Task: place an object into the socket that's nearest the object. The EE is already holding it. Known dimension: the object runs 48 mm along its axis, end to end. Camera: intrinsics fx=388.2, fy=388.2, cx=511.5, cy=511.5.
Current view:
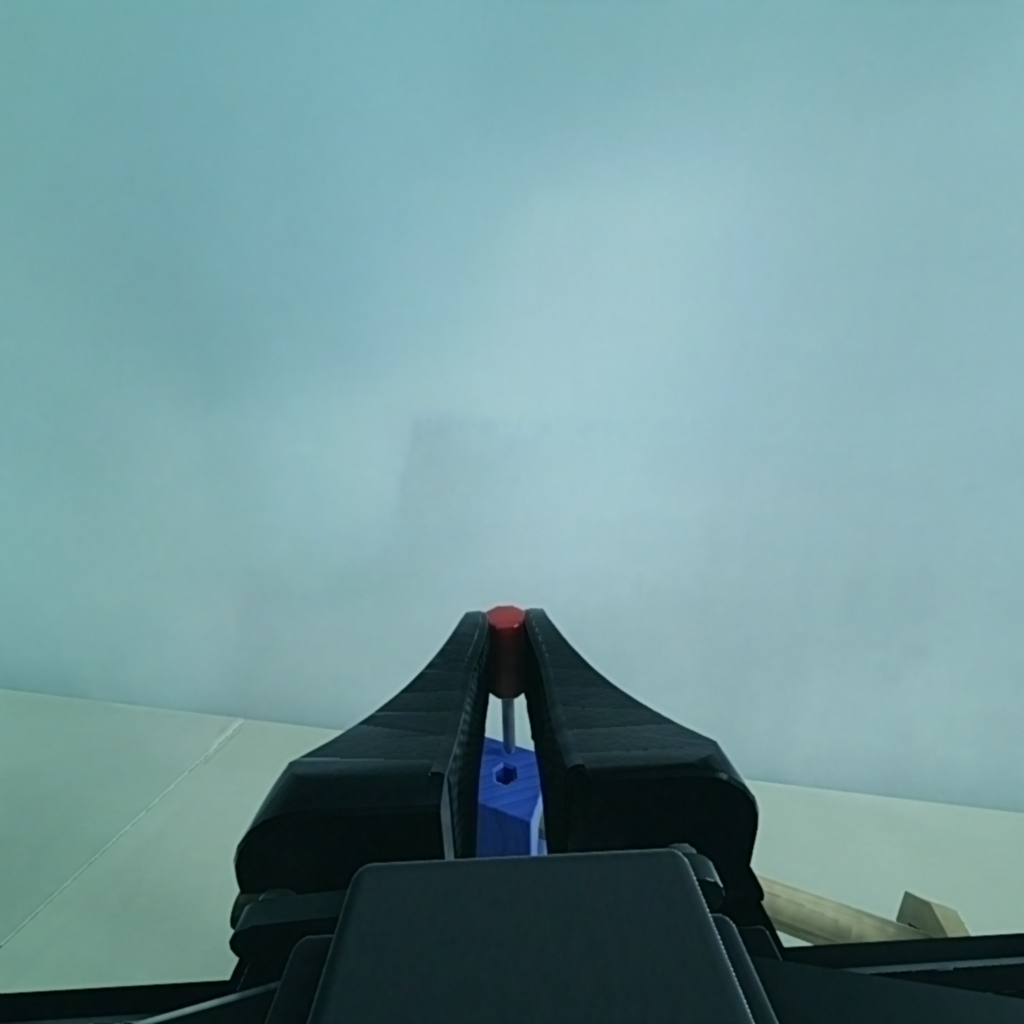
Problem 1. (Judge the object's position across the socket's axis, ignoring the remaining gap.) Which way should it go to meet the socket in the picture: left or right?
Left
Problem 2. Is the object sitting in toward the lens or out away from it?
out
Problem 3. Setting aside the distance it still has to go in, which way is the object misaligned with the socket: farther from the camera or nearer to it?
Farther
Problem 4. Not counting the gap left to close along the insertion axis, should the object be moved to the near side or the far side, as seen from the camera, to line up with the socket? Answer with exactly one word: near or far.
near
